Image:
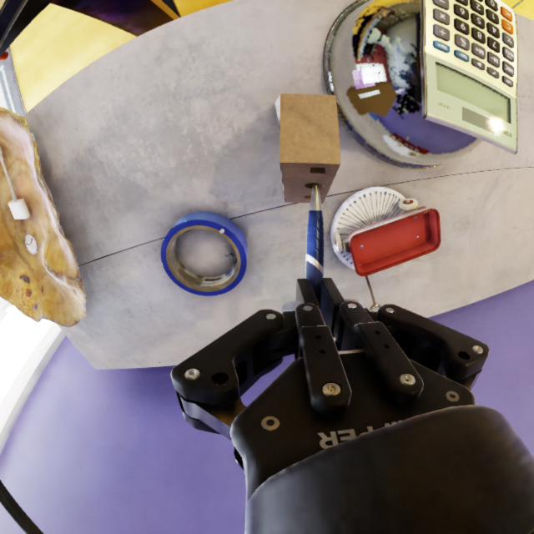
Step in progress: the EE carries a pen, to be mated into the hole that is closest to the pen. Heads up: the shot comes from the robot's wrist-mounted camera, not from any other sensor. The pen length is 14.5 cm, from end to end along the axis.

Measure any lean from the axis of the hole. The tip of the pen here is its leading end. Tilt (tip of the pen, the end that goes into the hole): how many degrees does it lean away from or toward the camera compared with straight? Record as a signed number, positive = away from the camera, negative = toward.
-12°
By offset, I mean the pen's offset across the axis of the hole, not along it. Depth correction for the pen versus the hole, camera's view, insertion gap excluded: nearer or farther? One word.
farther
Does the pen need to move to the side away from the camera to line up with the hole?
Yes
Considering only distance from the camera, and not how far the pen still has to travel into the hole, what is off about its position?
It is too close to the camera
